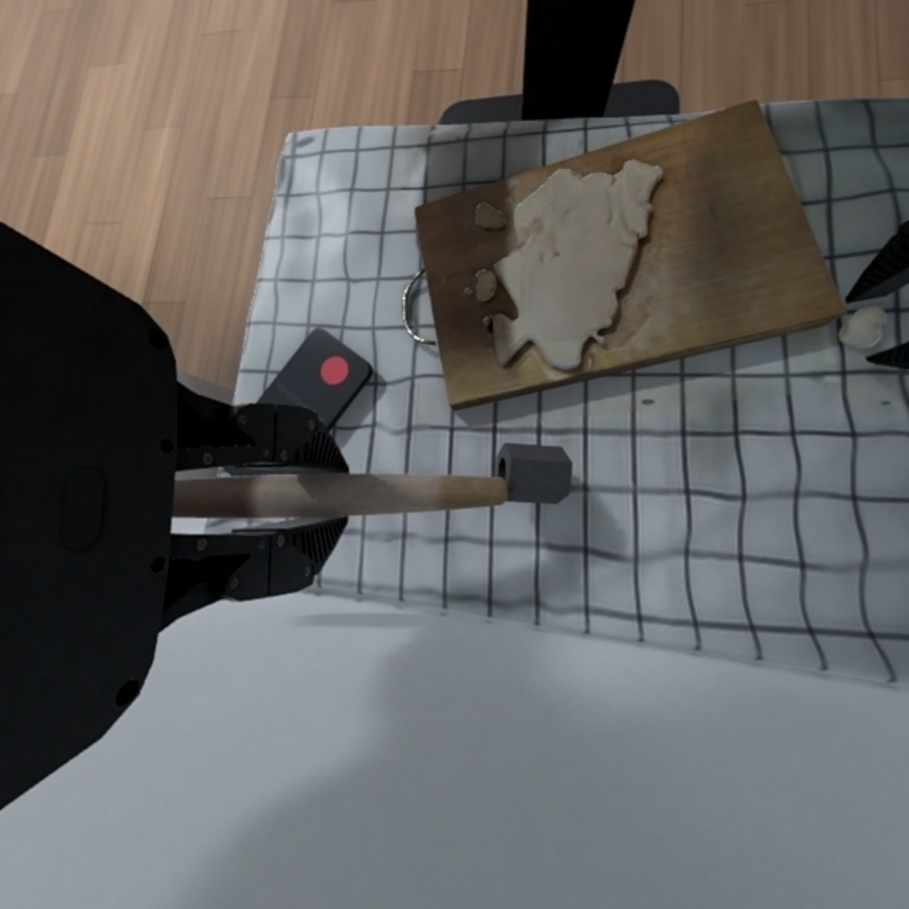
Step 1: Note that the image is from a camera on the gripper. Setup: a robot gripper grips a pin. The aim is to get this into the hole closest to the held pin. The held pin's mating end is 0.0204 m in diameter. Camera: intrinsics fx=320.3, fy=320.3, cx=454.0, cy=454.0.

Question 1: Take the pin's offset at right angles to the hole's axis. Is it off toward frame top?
No
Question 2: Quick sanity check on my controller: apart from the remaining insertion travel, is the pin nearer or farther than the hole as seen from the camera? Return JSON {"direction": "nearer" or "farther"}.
{"direction": "nearer"}
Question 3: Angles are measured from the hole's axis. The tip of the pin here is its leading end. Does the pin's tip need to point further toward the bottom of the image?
Yes
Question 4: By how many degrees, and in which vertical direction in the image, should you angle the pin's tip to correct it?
4° down
